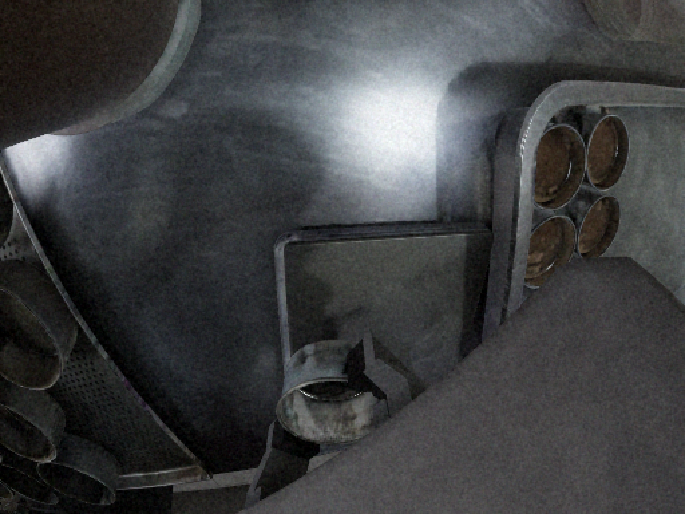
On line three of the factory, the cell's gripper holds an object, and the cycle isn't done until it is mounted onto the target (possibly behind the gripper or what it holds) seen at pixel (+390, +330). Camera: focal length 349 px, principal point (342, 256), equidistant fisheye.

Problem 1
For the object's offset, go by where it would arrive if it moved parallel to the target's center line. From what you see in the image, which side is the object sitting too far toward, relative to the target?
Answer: The left
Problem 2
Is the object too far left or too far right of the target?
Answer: left
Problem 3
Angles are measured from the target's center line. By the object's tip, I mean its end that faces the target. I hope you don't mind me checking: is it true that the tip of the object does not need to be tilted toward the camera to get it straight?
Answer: No
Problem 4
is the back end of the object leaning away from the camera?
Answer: no
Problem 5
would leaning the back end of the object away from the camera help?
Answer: yes
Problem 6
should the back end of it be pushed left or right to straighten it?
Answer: right
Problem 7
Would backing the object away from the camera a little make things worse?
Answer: No
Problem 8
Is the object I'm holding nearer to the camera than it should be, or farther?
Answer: It's nearer than it should be.
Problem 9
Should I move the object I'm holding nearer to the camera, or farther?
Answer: I should move it farther.
